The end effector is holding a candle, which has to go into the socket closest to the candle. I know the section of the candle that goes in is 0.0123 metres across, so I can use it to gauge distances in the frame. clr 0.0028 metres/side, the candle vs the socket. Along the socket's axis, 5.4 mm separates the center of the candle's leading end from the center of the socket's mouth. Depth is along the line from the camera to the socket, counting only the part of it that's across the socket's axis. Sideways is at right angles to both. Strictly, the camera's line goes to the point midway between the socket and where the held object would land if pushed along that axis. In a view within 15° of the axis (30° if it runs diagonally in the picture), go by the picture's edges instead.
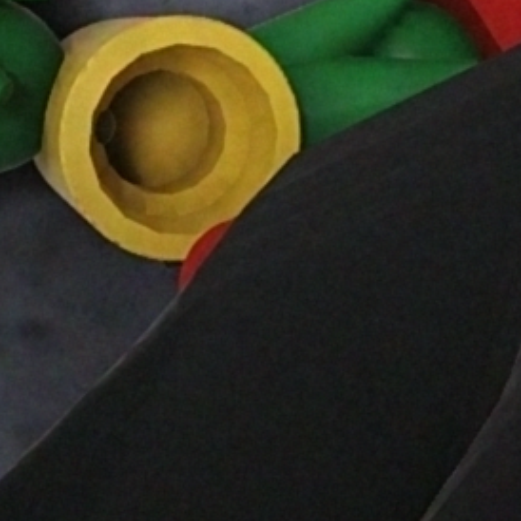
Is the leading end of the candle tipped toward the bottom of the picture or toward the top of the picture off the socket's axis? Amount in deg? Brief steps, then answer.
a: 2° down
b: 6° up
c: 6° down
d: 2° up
Leading end at [235, 281]
10 mm back along its center line: [276, 295]
If it were straight, that would be at [270, 306]
The difference has a component of 12.0 px toward the top of the picture
At about 11.67 px/mm, that's 12.0 / 11.67 = 1.0 mm
Its back end leans asin(1.0 / 10) = 6° that way, so its leading end points toward the bottom of the picture
Final answer: c
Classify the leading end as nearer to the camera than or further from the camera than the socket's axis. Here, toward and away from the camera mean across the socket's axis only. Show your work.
Leading end at [235, 281], socket at [186, 140]
Gap along the axis ≈ 5.4 mm
Pushed straight in, it lands at [219, 269]
Its miss has a component of 92.1 px further from the camera
Scale that way ≈ 9.69 px/mm
Offset = 92.1 / 9.69 = 9.5 mm
Final answer: Further
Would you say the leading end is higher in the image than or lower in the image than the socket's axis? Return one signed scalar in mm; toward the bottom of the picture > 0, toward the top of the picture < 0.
9.5
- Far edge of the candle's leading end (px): [287, 308]
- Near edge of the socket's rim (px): [102, 91]
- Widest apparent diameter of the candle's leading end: 129 px
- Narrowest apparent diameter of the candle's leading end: 118 px
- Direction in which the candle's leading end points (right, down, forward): [-0.45, -0.02, 0.89]
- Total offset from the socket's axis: 13.5 mm
